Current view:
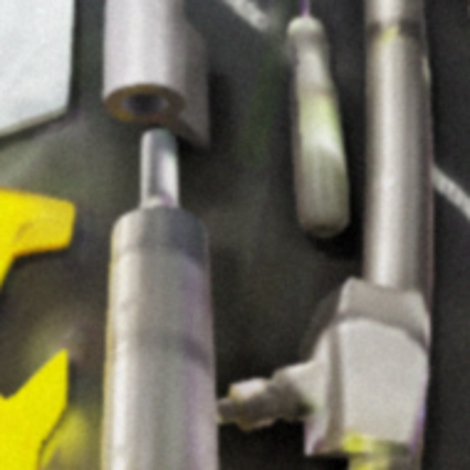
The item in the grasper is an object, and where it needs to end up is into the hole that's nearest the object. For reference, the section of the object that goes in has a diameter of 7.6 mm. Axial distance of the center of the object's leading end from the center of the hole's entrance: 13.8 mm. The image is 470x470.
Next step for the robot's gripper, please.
Swing the object's rear end 15.7° away from the viewer, pivoting on its leading end. Shift the object 3 mm to the left and 7 mm away from the viewer. Then slide it straight in.
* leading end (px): [159, 137]
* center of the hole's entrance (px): [144, 104]
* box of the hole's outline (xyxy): [121, 93, 167, 115]
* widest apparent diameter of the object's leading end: 33 px
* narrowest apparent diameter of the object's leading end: 21 px
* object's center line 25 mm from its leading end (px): [159, 221]
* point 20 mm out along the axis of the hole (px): [144, 174]
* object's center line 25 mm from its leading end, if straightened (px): [159, 236]
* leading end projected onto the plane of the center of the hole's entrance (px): [158, 89]
